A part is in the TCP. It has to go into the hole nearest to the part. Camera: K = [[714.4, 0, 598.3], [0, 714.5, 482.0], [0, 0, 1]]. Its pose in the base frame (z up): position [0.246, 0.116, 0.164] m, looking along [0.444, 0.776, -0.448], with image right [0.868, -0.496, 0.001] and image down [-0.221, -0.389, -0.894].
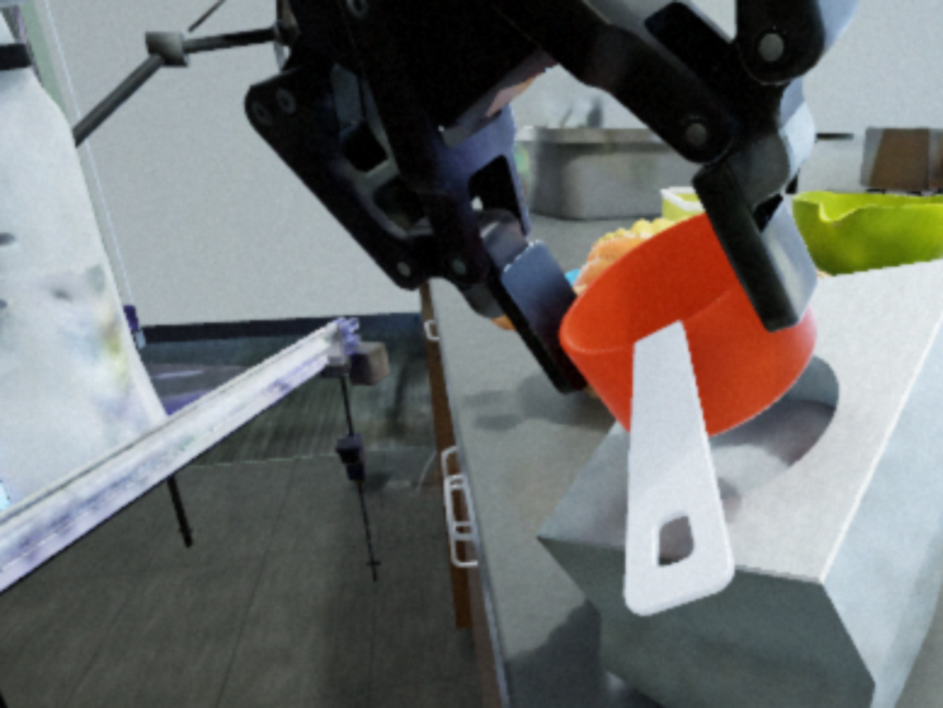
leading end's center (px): (717, 376)
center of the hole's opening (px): (726, 421)
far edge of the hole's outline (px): (700, 371)
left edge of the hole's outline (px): (629, 473)
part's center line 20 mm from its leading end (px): (685, 318)
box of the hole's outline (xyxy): [628, 348, 838, 505]
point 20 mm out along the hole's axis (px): (696, 367)
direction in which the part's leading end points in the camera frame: [0.50, 0.68, 0.53]
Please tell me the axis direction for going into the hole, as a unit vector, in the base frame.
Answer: [0.52, -0.08, -0.85]
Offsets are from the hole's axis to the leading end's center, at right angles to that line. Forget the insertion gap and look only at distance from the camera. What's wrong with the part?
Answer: Too far from the camera.
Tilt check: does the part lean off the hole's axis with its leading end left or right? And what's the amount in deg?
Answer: 0°
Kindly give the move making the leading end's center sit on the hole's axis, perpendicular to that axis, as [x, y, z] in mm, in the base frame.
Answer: [-4.5, -2.7, -2.5]
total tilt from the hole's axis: 1°
